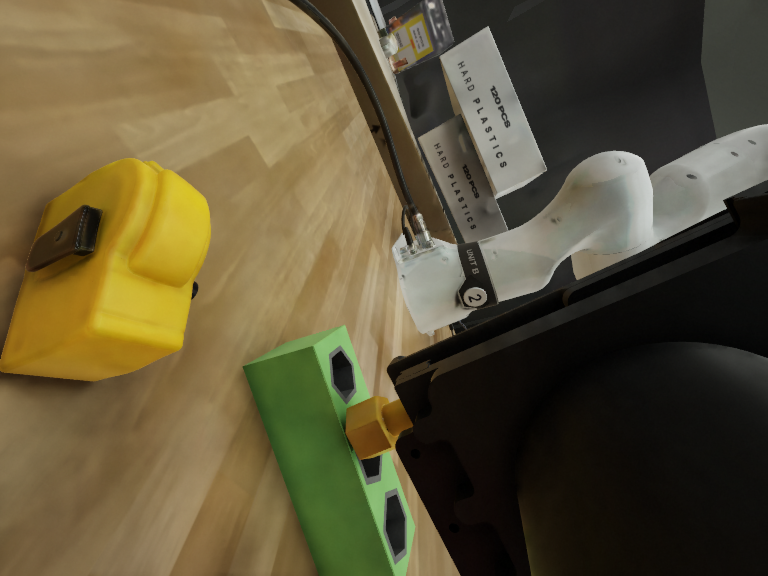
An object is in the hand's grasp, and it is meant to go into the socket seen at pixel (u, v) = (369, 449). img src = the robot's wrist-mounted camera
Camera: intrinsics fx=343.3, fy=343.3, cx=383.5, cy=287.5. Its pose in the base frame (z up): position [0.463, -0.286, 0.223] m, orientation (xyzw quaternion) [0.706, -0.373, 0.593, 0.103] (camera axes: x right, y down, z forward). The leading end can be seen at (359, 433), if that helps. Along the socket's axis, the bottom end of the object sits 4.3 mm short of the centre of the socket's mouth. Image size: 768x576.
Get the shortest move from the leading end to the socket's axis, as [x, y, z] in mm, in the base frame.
[1.5, -21.7, 0.0]
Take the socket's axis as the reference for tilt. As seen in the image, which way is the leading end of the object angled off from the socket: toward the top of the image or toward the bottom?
bottom
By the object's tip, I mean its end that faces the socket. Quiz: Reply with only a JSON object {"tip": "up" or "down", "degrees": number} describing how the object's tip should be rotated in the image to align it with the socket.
{"tip": "up", "degrees": 9}
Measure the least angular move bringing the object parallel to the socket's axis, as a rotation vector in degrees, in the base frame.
[6, -8, 0]
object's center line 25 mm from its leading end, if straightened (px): (404, 424)
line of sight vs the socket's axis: 66°
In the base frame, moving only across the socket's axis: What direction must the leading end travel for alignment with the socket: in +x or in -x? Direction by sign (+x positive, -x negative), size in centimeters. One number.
0.2
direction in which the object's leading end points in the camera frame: [-0.86, 0.45, 0.23]
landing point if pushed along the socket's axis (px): (351, 434)
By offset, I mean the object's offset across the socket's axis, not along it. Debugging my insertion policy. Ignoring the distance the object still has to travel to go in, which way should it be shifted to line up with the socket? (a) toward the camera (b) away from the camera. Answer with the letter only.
b
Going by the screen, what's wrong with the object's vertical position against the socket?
It's high
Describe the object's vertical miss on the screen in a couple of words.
Too far up
